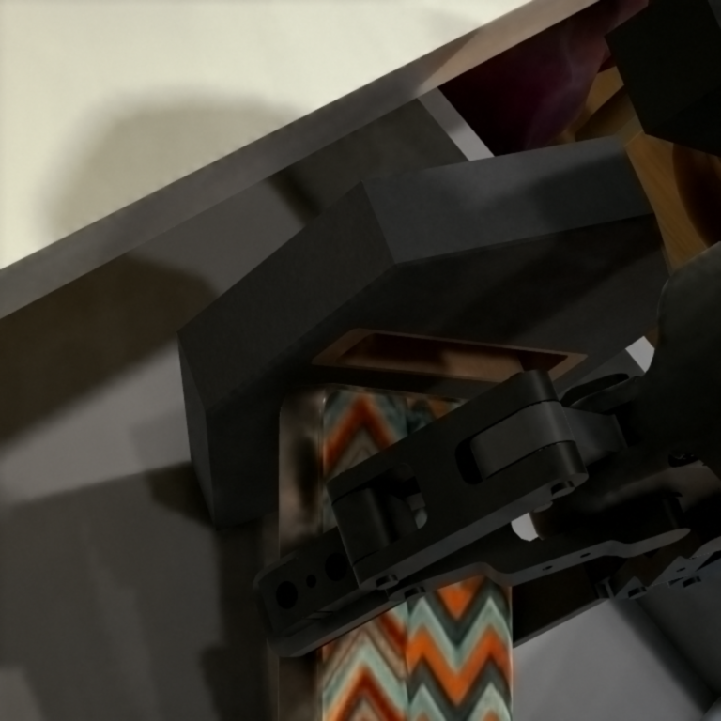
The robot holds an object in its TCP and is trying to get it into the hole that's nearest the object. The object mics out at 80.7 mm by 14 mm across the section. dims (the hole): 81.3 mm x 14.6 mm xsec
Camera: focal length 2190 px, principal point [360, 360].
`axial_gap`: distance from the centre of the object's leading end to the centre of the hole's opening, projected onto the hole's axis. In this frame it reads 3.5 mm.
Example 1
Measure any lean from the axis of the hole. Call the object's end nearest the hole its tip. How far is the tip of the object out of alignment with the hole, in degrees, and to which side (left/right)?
22 degrees, right
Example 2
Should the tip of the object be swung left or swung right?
It should be swung left.
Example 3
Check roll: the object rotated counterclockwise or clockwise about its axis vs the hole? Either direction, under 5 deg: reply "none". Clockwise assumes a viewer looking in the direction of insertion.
none
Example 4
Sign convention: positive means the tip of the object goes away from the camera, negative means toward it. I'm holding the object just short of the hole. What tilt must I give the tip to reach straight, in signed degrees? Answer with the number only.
15
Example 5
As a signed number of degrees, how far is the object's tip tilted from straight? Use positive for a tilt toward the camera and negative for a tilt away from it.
+15°
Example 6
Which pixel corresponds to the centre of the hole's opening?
[456, 359]
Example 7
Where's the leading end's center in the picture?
[400, 394]
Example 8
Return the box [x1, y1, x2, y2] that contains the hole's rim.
[330, 332, 570, 382]
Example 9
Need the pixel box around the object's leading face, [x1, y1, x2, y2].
[283, 381, 507, 405]
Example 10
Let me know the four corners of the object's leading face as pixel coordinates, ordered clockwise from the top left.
[283, 384], [327, 381], [507, 402], [464, 405]
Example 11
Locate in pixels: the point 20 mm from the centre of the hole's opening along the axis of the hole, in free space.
[484, 427]
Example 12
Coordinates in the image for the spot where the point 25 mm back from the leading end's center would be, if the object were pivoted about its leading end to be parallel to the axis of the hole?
[434, 480]
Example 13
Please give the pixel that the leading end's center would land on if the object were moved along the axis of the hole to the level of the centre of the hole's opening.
[395, 382]
